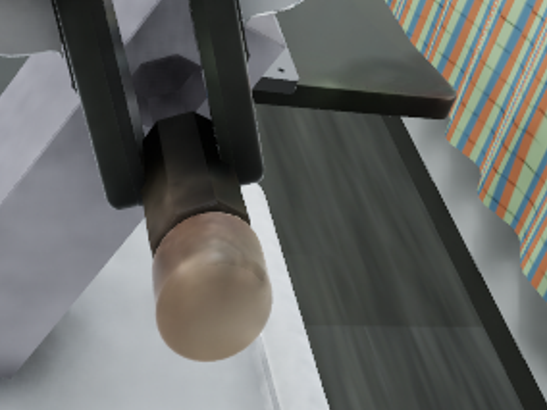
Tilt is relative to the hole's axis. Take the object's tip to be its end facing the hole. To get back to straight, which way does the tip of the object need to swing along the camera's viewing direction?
Toward the camera
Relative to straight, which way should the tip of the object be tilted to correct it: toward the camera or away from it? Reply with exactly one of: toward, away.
toward
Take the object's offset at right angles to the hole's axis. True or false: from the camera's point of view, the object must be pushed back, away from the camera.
True
